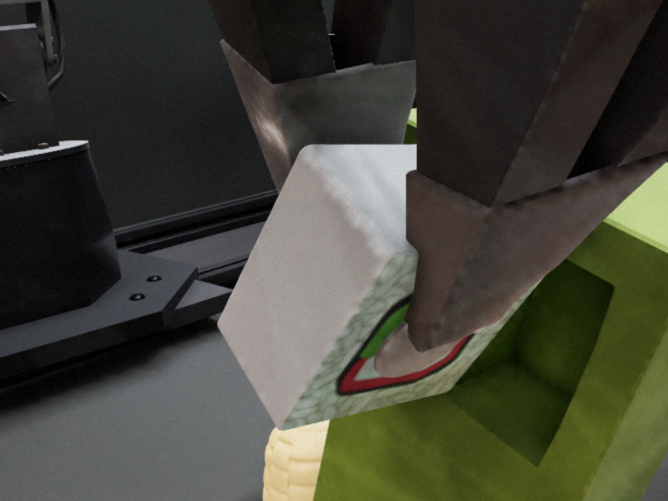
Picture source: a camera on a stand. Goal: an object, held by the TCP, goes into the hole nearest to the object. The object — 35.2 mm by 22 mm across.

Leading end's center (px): x=469, y=273
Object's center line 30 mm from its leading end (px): x=324, y=290
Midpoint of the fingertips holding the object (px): x=378, y=299
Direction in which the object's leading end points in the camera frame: [0.83, -0.11, 0.55]
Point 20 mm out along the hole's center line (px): x=434, y=384
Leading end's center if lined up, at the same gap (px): x=488, y=360
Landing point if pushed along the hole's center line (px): x=498, y=262
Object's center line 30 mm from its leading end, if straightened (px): x=328, y=325
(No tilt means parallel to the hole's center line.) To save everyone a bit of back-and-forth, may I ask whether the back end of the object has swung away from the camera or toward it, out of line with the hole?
Toward
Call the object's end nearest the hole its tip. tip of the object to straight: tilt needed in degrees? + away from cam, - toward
-3°
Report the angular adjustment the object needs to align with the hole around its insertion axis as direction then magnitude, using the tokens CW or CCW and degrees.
CCW 15
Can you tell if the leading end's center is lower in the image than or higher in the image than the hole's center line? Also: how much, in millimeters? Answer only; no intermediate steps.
Higher, 14.0 mm
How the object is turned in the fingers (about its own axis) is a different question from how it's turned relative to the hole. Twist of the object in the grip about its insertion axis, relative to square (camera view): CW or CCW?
CW
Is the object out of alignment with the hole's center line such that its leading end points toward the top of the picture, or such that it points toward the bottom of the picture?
Down
